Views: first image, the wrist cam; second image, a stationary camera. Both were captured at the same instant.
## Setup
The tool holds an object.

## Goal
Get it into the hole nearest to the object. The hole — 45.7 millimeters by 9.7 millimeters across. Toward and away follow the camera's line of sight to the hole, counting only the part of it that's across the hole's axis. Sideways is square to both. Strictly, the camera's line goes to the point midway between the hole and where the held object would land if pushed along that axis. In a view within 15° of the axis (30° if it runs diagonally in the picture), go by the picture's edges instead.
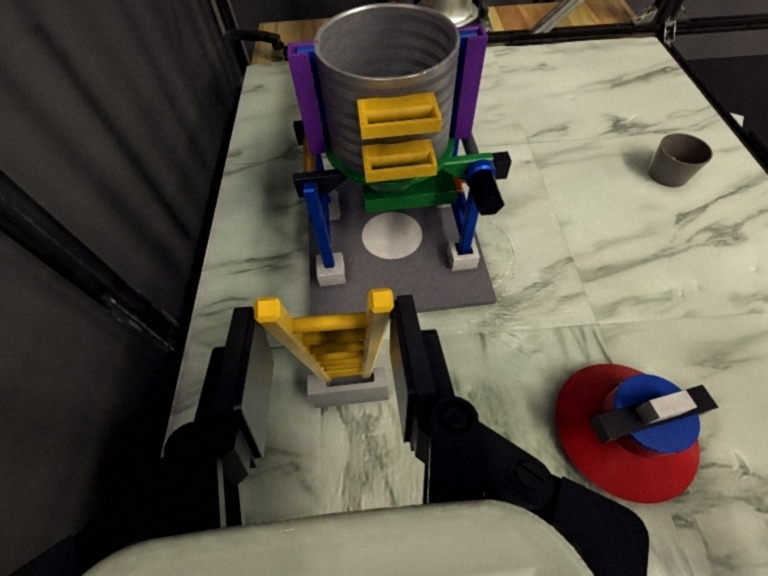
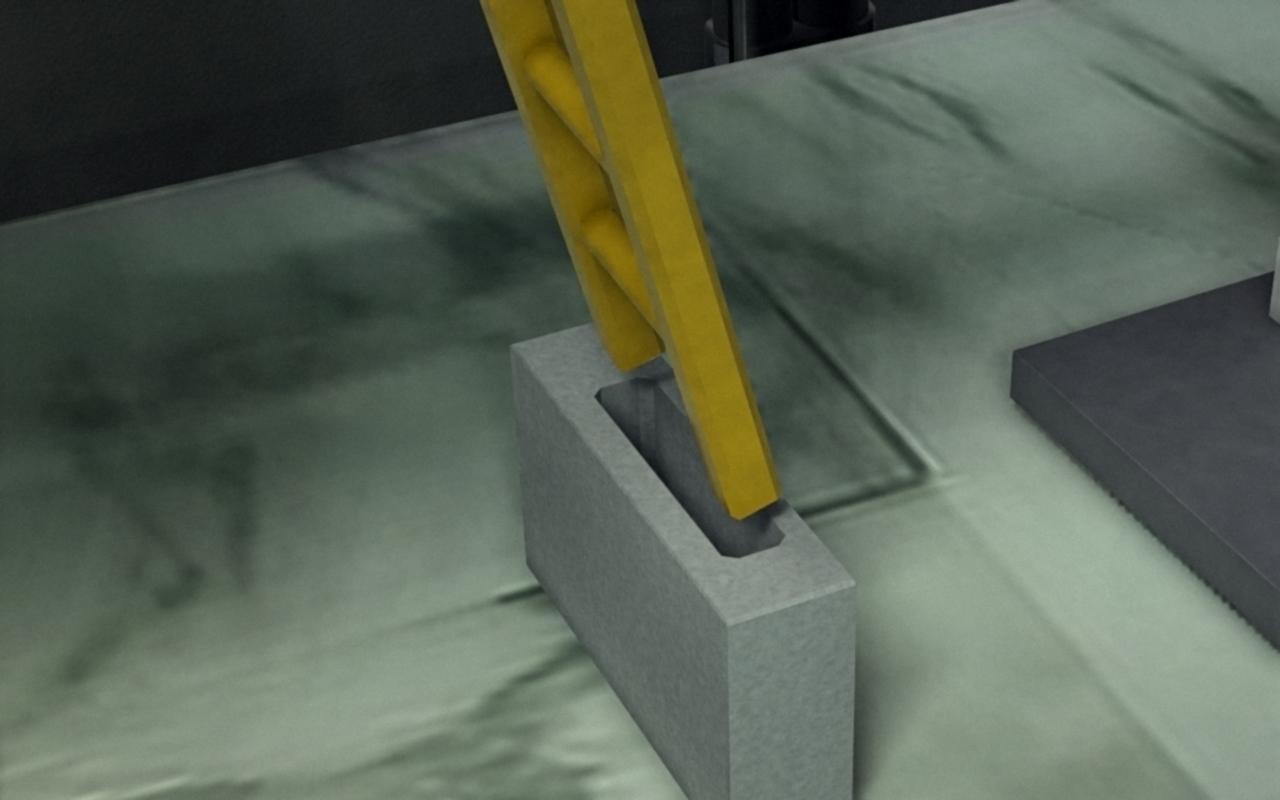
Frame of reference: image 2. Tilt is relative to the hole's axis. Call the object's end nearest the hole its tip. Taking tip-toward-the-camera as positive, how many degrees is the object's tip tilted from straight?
-10 degrees
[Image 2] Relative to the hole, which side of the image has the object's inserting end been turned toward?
Right
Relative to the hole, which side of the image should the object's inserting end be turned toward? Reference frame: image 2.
Left
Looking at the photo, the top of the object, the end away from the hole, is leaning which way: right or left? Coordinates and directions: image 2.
left
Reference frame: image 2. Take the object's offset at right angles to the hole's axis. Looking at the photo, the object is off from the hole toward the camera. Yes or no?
No
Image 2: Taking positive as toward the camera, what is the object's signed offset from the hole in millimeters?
-3.4 mm
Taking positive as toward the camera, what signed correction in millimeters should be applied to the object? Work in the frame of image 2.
+3.4 mm
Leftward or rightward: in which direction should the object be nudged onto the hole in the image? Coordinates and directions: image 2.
Leftward
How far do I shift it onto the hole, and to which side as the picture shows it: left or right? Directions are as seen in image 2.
1.0 mm to the left
